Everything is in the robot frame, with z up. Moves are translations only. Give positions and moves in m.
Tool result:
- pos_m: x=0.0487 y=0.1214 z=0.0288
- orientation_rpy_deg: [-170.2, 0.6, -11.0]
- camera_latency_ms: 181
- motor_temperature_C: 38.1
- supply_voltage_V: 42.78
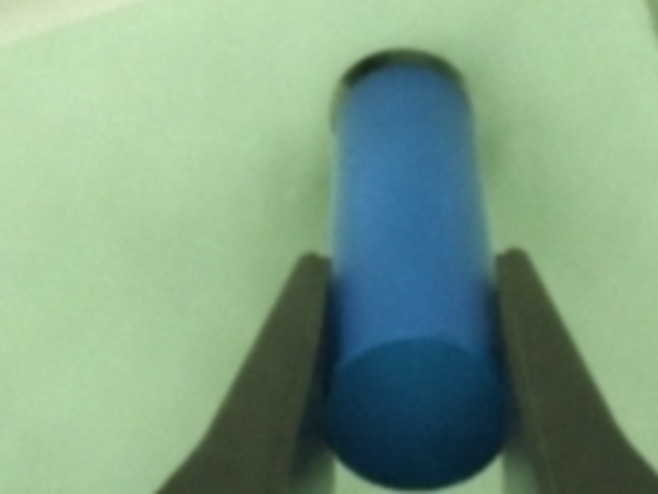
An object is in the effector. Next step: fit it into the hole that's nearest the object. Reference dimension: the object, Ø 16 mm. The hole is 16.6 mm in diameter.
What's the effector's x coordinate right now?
0.0487 m
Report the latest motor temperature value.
38.1 C
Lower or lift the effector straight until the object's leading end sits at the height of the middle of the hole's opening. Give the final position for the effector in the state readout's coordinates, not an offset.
x=0.0487 y=0.1214 z=0.0269
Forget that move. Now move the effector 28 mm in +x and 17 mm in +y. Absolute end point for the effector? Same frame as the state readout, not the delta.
x=0.0767 y=0.1384 z=0.0288
